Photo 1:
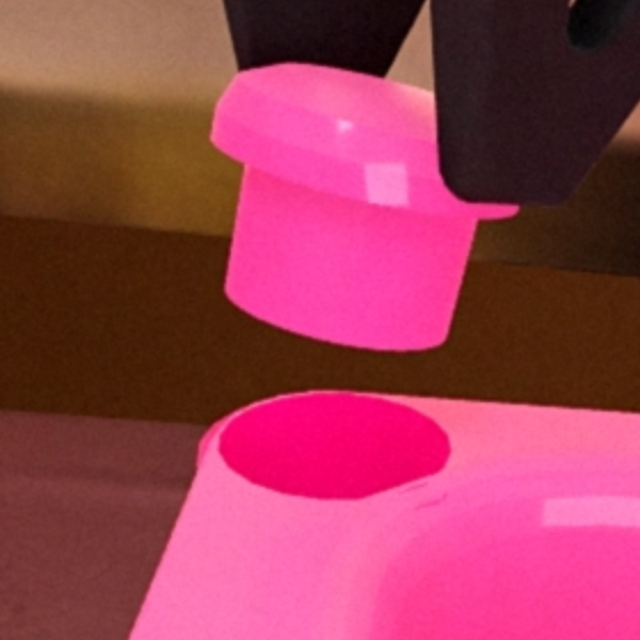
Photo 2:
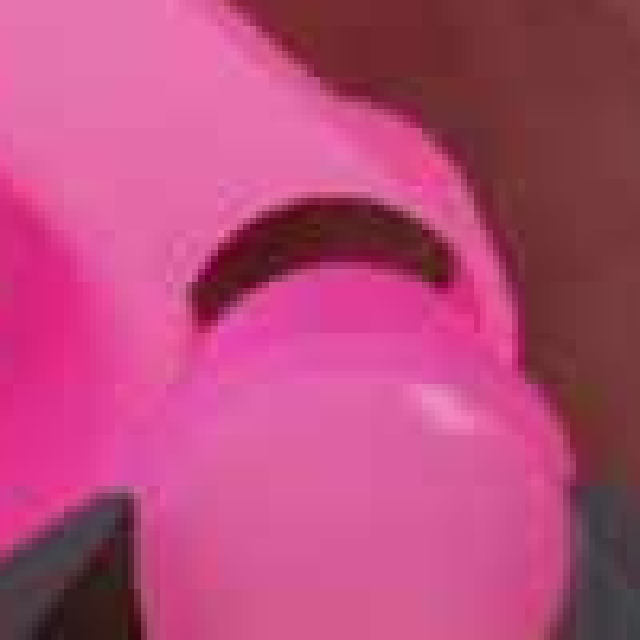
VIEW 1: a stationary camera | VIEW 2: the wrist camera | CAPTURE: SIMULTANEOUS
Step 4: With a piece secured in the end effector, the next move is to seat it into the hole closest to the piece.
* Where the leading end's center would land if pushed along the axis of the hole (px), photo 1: (334, 444)
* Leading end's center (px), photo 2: (342, 407)
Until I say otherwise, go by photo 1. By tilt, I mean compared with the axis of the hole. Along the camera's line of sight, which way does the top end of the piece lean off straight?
Away from the camera
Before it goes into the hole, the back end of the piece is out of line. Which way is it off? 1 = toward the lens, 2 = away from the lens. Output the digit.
2
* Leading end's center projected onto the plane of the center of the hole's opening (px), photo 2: (334, 348)
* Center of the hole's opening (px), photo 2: (333, 350)
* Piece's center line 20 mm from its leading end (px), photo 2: (352, 563)
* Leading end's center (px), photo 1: (337, 309)
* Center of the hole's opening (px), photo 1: (335, 444)
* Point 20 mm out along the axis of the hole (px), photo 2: (343, 430)
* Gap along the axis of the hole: 15.0 mm
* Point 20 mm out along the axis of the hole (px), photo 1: (340, 262)
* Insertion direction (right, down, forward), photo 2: [-0.07, -0.17, 0.98]
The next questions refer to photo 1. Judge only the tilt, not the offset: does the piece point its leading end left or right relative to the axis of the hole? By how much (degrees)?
Left, 10°
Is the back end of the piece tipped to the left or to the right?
right
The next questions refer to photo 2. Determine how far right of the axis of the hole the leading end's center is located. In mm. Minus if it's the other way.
0.2
